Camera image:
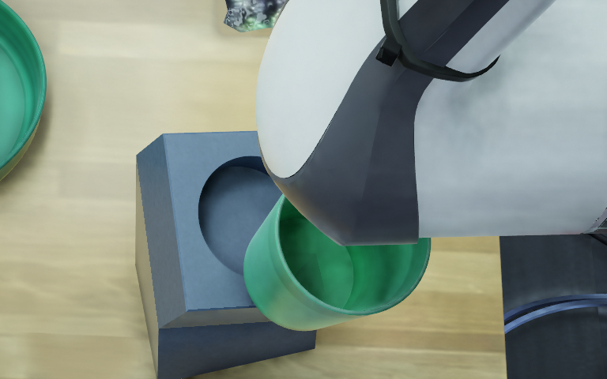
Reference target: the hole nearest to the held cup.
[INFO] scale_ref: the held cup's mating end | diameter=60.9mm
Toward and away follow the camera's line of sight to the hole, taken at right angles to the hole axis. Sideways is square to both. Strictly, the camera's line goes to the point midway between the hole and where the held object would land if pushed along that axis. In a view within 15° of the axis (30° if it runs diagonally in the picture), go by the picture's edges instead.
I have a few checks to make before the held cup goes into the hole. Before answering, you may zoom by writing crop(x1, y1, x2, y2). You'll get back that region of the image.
crop(80, 9, 450, 379)
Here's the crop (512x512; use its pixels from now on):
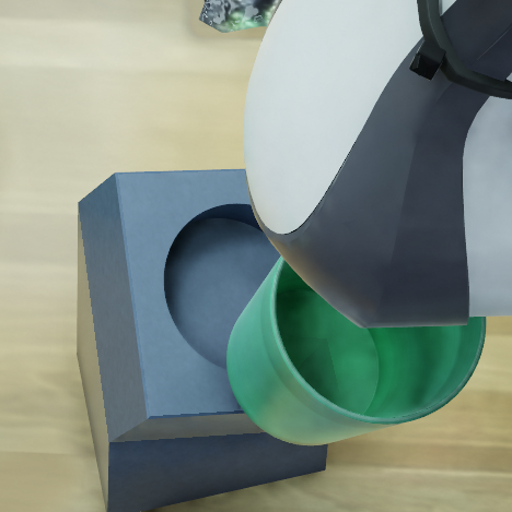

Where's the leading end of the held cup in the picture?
(304, 365)

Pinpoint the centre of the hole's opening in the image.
(246, 288)

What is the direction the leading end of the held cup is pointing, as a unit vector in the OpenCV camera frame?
[-0.29, 0.24, 0.93]

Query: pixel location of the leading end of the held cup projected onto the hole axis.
(253, 284)

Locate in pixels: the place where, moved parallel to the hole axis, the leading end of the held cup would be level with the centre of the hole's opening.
(296, 370)

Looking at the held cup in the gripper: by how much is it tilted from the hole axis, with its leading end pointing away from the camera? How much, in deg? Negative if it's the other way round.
5.9

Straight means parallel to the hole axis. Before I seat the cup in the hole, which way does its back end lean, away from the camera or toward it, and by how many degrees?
Toward the camera, by 5.9 degrees.

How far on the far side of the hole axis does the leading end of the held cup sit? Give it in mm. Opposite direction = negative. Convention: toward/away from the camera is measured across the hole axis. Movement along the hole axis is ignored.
0

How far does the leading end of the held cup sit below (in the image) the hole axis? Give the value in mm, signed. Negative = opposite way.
34

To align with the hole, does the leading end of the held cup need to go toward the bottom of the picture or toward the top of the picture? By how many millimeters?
up, 34 mm
